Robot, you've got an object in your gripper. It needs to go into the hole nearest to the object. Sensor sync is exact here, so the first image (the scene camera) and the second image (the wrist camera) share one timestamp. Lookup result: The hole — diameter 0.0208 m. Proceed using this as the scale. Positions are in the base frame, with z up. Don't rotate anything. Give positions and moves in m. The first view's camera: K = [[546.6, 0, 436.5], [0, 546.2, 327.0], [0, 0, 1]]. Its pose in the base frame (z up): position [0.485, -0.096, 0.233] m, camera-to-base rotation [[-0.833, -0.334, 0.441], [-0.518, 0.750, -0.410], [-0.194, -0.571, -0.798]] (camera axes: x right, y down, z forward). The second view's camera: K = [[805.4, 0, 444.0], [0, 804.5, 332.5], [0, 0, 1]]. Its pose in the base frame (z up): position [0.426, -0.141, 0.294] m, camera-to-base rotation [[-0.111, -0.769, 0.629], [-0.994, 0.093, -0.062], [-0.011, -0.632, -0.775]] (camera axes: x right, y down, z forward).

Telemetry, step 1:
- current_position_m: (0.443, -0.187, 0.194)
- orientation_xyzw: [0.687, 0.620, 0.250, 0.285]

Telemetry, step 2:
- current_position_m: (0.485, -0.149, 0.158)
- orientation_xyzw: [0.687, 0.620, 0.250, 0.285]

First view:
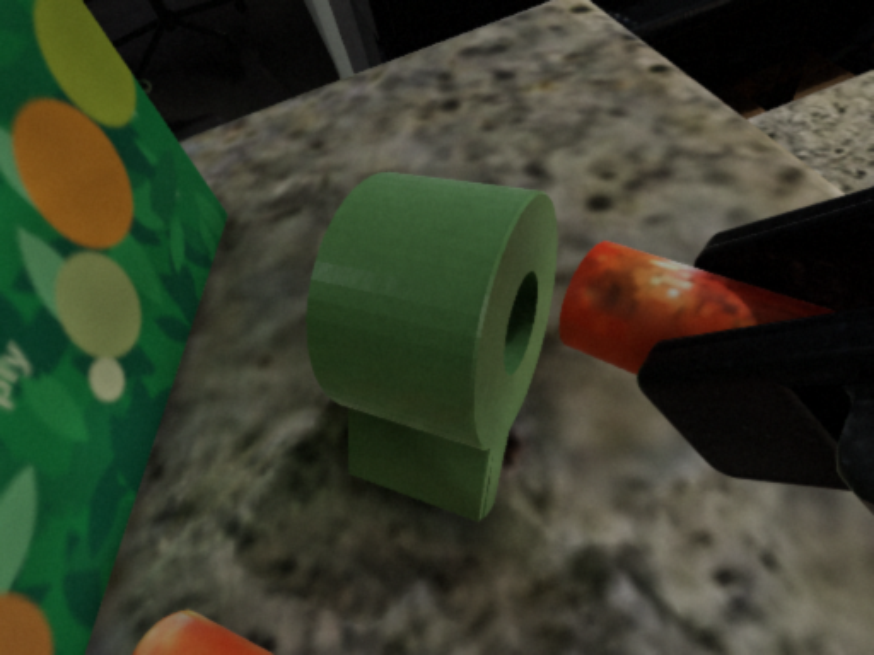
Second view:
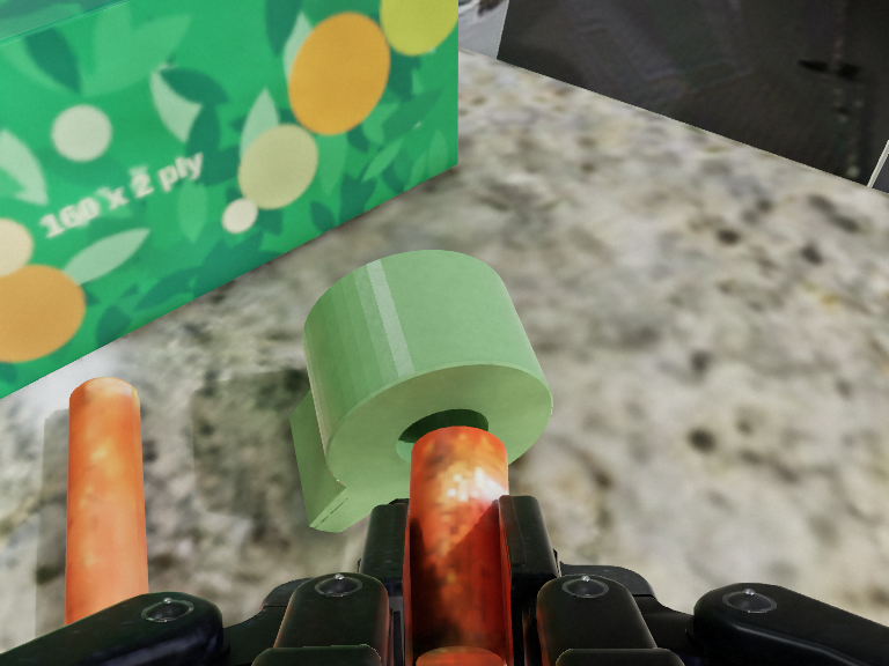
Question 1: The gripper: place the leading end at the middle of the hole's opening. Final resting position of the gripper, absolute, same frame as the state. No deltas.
(0.498, -0.147, 0.145)
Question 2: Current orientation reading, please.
[0.687, 0.620, 0.250, 0.285]
